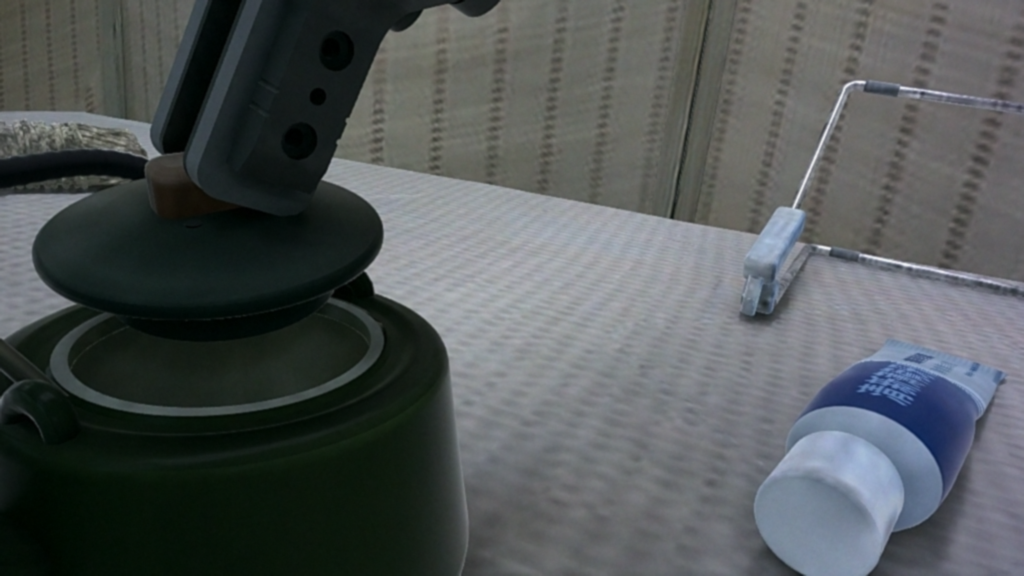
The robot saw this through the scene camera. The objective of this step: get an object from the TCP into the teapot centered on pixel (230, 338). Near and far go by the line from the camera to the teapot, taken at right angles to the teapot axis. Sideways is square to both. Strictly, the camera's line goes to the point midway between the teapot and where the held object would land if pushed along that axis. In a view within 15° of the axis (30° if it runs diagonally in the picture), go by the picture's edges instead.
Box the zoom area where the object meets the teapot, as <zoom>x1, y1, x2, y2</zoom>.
<zoom>20, 10, 540, 530</zoom>
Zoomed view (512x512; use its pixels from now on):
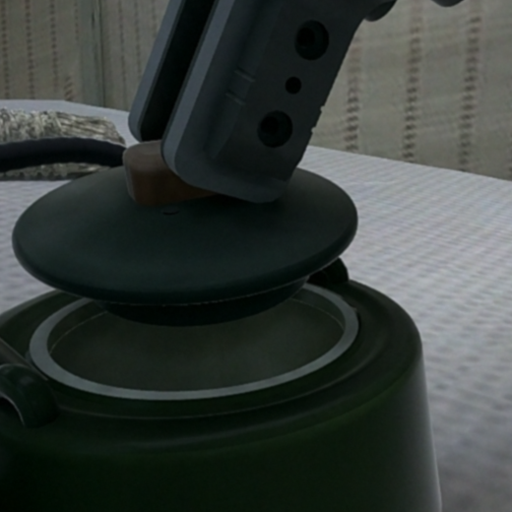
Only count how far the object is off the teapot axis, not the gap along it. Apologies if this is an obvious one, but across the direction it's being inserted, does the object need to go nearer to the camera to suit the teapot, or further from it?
nearer
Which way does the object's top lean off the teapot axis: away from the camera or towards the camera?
towards
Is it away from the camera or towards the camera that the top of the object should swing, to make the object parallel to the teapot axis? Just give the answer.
away
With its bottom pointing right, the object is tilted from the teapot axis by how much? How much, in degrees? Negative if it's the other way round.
3
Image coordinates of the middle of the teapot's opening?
(207, 323)
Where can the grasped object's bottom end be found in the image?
(205, 270)
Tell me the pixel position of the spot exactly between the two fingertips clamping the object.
(214, 135)
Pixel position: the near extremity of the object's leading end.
(209, 326)
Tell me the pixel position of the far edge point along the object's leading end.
(202, 226)
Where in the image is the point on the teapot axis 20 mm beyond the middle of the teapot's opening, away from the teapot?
(202, 225)
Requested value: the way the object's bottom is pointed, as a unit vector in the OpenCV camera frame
[-0.09, 0.87, 0.48]
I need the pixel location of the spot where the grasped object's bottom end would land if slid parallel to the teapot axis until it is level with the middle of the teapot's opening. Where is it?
(207, 308)
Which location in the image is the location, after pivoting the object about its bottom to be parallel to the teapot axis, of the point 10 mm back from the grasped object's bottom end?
(203, 223)
